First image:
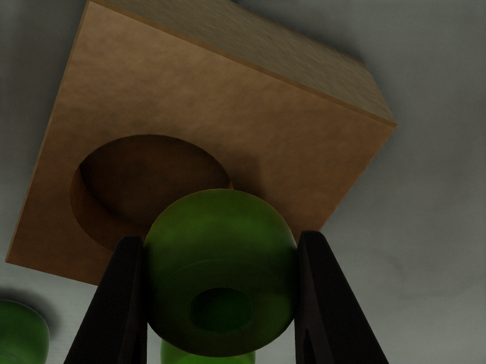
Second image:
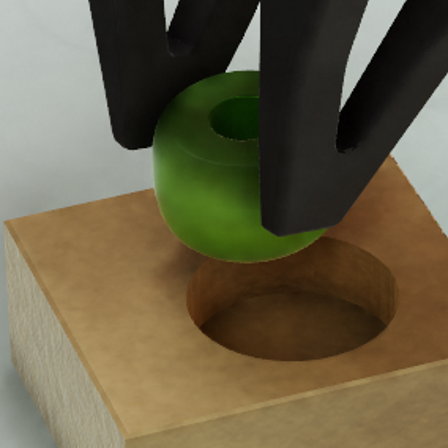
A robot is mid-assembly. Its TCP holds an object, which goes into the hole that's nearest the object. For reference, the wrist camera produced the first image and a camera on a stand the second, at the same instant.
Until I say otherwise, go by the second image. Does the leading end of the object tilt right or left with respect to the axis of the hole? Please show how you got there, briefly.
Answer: Leading end at (251, 213)
10 mm back along its center line: (247, 162)
If it were straight, that would be at (250, 159)
The difference has a component of 2.8 px left
At about 6.71 px/mm, that's 2.8 / 6.71 = 0.4 mm
Its tail end leans asin(0.4 / 10) = 2° that way, so its leading end points right
Final answer: right

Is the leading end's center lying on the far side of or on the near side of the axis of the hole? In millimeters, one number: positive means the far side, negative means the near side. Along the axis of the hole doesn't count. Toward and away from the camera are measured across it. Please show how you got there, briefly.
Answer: The second image: leading end at (251, 213), hole at (292, 296)
The first image: leading end at (219, 240), hole at (153, 203)
Let g be the gap along the axis, d the offset away from the second image's camera, and s the offset to the right in the second image
s ≈ -5.9 mm
In the second image it looks 12.5 mm out along the axis: 0.8 g + 0.6 d = 12.5
In the first image it looks 13.2 mm across the axis (right is positive): 0.81 d - 0.58 s = 13.2
Solving: g = 6.6 mm, d = 12.1 mm
Final answer: 12.1

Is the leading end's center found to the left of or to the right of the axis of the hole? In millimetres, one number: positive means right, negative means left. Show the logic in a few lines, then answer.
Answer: Leading end at (251, 213), hole at (292, 296)
Gap along the axis ≈ 6.7 mm
Pushed straight in, it lands at (252, 249)
Its miss has a component of 39.5 px left
Scale that way ≈ 6.66 px/mm
Offset = 39.5 / 6.66 = 5.9 mm
Final answer: -5.9

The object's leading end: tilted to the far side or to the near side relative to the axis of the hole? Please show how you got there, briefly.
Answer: If it were straight, the object would be seen about 54° from end-on
It's seen about 51° from end-on
Its tail end leans 54 - 51 = 3° to the near side, so its leading end points to the far side
Final answer: far side
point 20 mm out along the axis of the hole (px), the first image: (145, 279)
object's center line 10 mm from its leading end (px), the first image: (220, 275)
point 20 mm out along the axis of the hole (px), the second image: (291, 187)
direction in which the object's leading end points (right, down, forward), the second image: [0.06, 0.76, 0.65]
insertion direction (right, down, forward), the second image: [0.02, 0.80, 0.60]
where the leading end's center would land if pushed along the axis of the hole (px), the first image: (218, 217)
